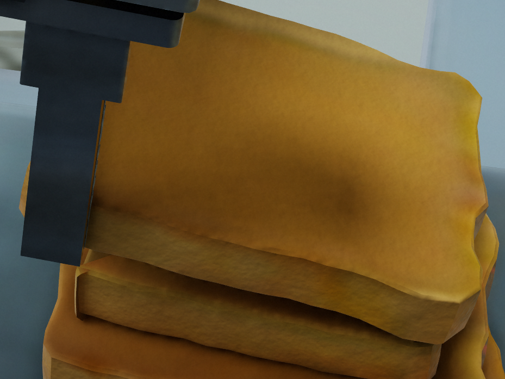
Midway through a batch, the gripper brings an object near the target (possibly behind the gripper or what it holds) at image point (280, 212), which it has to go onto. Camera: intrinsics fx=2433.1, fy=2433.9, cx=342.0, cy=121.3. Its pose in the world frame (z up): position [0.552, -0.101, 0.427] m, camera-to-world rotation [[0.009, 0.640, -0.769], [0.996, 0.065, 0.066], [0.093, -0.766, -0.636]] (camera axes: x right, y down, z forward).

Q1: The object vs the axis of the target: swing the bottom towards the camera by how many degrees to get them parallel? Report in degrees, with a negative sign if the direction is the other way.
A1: 0
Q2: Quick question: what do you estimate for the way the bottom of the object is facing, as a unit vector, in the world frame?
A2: [-0.01, -0.16, -0.99]
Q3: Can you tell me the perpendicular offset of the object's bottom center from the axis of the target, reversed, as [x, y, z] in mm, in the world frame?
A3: [-1.0, 3.9, 0.0]
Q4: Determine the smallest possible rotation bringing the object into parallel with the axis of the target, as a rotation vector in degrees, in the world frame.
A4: [9, -1, 0]
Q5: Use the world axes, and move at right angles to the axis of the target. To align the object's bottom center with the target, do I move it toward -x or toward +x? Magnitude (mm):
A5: 1 mm -x
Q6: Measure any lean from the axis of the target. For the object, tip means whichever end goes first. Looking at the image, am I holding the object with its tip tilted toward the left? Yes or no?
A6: Yes
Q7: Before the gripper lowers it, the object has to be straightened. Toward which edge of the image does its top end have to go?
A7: Left
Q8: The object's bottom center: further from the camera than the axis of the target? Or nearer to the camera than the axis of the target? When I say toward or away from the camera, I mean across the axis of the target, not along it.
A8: Nearer
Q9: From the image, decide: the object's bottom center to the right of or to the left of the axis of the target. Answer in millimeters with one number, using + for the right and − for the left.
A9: -4
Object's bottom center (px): (265, 175)
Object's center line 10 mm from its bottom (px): (276, 141)
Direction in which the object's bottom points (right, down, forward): [-0.25, 0.74, 0.63]
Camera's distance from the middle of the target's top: 52.0 cm
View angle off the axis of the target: 48 deg
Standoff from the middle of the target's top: 11 mm
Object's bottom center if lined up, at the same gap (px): (284, 174)
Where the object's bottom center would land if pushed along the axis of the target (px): (261, 214)
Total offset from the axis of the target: 4 mm
